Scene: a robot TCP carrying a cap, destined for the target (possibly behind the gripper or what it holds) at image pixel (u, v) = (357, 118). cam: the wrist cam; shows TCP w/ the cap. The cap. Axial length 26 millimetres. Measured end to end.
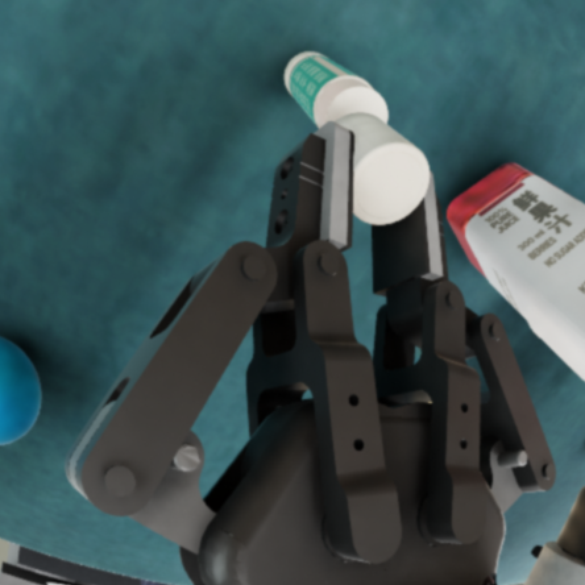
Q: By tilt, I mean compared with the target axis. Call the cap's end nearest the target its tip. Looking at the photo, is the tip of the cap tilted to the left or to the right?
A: To the left.

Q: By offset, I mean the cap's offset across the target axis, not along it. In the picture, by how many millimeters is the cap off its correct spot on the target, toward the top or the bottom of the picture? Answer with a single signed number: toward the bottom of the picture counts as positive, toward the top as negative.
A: +6.7 mm

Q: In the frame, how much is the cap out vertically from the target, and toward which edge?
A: 6.7 mm, toward the bottom edge

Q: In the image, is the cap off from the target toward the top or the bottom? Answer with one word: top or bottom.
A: bottom

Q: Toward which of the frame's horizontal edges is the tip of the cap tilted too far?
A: Toward the top edge

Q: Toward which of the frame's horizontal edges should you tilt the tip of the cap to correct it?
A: Toward the bottom edge

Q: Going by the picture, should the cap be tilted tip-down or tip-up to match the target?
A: tip-down

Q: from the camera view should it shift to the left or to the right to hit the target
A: to the right

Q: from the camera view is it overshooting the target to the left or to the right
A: to the left
